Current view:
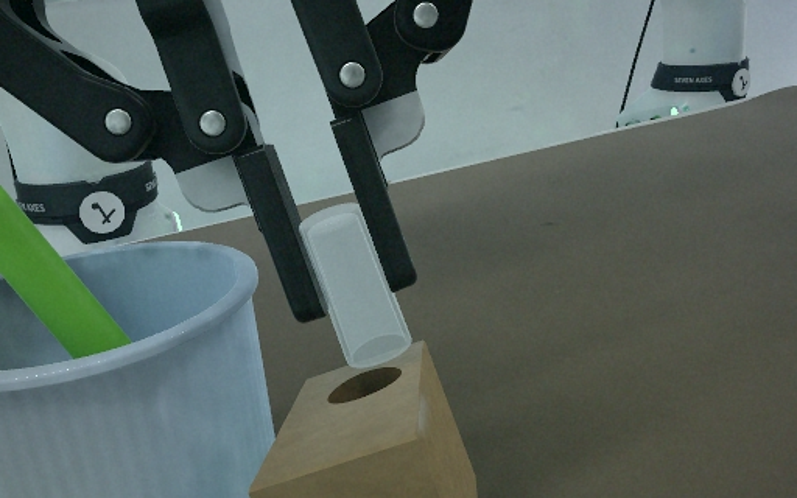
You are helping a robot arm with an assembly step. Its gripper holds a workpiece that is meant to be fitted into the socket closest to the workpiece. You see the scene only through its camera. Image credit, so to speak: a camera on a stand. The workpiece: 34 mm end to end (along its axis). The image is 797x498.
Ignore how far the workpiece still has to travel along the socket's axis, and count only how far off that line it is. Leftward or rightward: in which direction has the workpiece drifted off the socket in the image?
Rightward

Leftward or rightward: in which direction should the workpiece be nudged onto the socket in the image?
Leftward

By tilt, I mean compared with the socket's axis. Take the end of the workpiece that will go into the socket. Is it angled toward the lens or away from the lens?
Away from the lens

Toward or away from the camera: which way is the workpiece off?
Away from the camera

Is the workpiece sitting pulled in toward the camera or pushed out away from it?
Pushed out away from the camera, 7 mm.
